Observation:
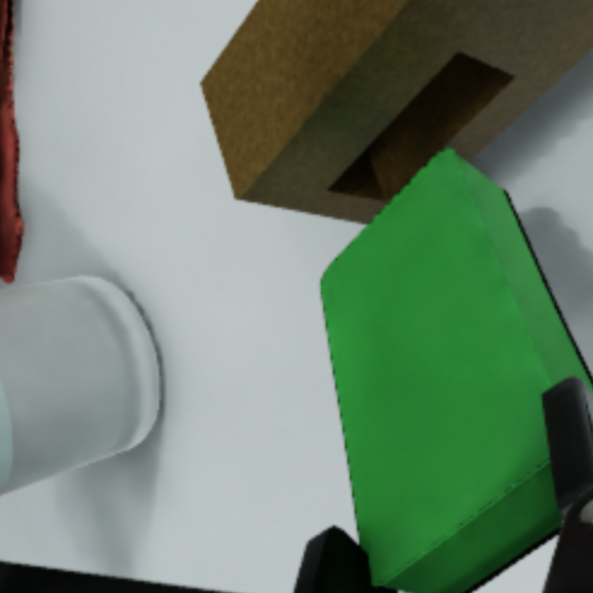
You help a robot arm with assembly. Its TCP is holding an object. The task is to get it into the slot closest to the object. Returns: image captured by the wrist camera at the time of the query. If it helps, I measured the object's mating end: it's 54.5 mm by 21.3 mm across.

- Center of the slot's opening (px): (417, 135)
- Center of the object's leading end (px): (408, 229)
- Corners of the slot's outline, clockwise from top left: (458, 51), (516, 76), (384, 203), (326, 190)
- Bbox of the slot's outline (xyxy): [326, 51, 516, 203]
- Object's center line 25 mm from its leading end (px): (424, 286)
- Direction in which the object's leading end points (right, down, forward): [-0.17, -0.70, 0.69]
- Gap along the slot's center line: 0.0185 m
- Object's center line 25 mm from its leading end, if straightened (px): (437, 306)
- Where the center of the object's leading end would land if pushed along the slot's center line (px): (387, 176)

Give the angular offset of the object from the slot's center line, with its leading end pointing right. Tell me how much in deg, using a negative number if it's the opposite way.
2

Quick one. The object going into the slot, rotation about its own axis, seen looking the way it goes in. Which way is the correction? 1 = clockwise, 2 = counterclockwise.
2

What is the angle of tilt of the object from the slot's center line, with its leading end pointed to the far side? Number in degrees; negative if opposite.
24

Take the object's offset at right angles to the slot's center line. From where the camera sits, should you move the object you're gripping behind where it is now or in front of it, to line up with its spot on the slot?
In front

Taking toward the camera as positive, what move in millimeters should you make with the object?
12.4 mm
